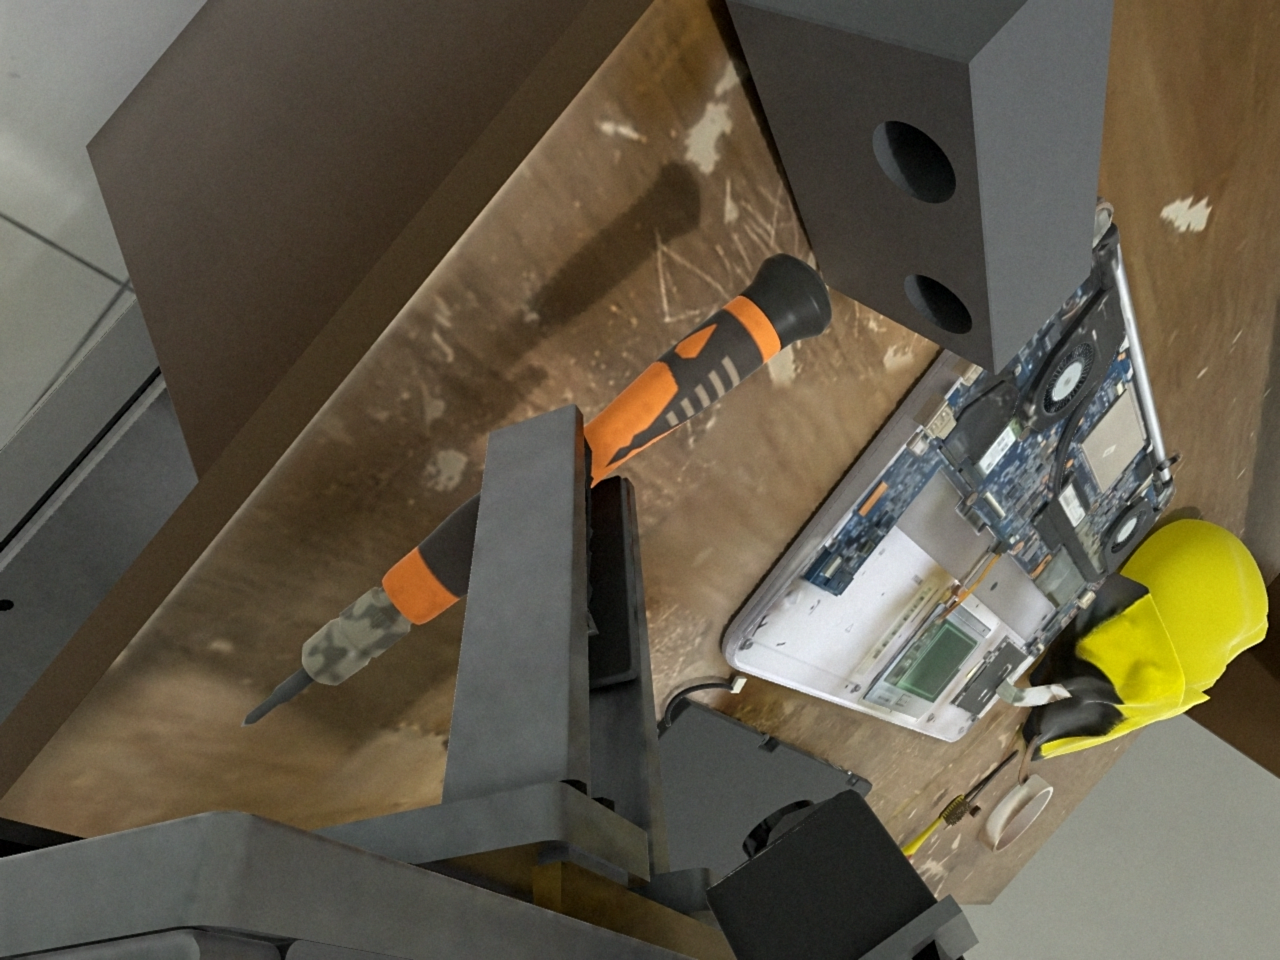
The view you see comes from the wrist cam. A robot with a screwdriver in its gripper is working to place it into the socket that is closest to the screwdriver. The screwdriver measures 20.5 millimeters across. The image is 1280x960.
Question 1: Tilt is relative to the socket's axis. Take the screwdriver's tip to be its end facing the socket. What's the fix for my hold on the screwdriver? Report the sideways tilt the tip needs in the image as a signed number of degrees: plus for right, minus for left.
-9°
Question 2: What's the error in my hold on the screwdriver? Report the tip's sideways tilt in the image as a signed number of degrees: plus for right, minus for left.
9°
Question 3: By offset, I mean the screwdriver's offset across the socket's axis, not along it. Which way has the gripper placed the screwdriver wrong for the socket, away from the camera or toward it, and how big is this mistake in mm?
Away from the camera, 6.2 mm.
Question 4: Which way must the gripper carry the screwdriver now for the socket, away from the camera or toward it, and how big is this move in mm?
Toward the camera, 6.2 mm.
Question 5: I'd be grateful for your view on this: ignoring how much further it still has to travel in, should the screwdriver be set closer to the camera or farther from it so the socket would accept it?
closer
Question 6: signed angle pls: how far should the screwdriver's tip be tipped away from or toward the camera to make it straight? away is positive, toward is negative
-2°
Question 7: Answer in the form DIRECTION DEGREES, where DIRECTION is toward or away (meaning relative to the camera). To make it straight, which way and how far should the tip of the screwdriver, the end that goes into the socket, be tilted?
toward 2
